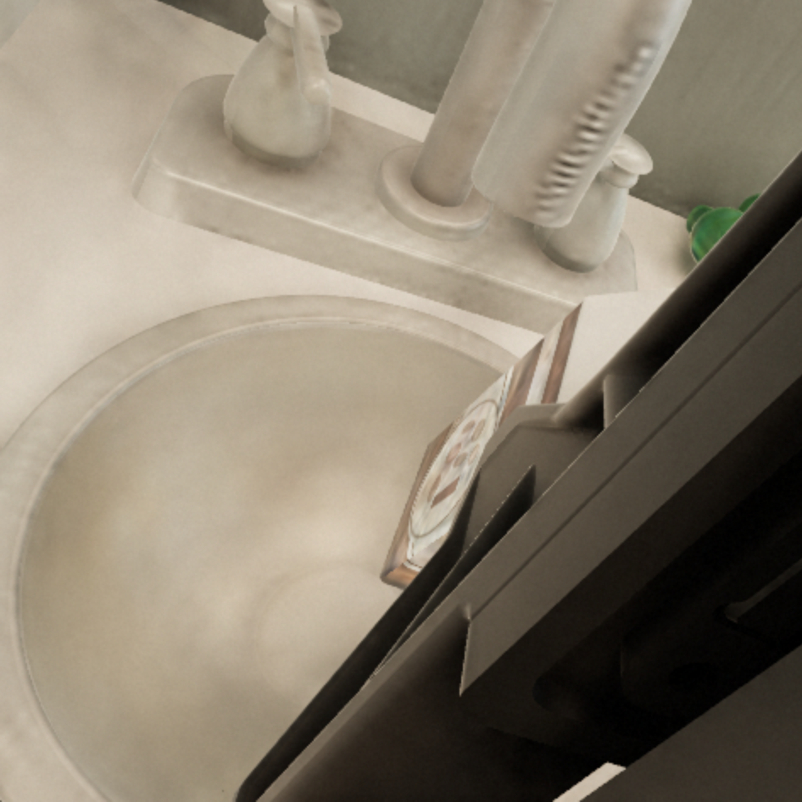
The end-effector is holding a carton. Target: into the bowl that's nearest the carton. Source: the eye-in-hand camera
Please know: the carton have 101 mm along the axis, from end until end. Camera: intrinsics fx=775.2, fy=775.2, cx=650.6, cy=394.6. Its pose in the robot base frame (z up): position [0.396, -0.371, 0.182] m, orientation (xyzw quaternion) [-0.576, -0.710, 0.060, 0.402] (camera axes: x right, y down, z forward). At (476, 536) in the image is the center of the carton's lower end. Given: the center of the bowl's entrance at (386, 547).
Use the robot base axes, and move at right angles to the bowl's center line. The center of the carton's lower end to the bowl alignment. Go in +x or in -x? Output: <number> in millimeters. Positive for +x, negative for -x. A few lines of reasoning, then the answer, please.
Move right ≈ -18.5 mm, along [-0.02, 1.00, 0.00]
Move down in the image ≈ 2.7 mm, along [1.00, 0.02, 0.00]
x: -18.5 × -0.02 + 2.7 × 1.0 = 3.1 mm
Final answer: 3.1

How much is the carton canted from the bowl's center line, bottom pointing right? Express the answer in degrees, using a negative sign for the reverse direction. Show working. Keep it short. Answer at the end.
Bottom at (476, 536)
10 mm back along its center line: (495, 523)
If it were straight, that would be at (491, 518)
The difference has a component of 5.0 px right
At about 4.13 px/mm, that's 5.0 / 4.13 = 1.2 mm
Its upper end leans asin(1.2 / 10) = 7° that way, so its bottom points left
Final answer: -7

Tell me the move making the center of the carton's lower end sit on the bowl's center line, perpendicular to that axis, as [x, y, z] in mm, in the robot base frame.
[3.0, -18.4, 0.0]

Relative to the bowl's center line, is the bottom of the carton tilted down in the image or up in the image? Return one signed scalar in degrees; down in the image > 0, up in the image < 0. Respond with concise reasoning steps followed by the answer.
Bottom at (476, 536)
10 mm back along its center line: (495, 523)
If it were straight, that would be at (491, 518)
The difference has a component of 4.1 px down in the image
At about 3.75 px/mm, that's 4.1 / 3.75 = 1.1 mm
Its upper end leans asin(1.1 / 10) = 6° that way, so its bottom points up in the image
Final answer: -6

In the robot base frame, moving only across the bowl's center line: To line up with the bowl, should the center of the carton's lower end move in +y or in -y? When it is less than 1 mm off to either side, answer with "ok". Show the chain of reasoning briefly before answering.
Move right ≈ -18.5 mm, along [-0.02, 1.00, 0.00]
Move down in the image ≈ 2.7 mm, along [1.00, 0.02, 0.00]
y: -18.5 × 1.0 + 2.7 × 0.02 = -18.4 mm
Final answer: -y

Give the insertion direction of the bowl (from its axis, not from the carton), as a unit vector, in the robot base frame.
[0.00, 0.00, -1.00]

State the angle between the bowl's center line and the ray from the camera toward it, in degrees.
28

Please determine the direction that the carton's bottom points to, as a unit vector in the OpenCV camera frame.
[-0.60, 0.42, 0.68]

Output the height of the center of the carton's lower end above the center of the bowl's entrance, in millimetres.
11.5

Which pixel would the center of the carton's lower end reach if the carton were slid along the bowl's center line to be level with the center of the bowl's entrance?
(460, 555)
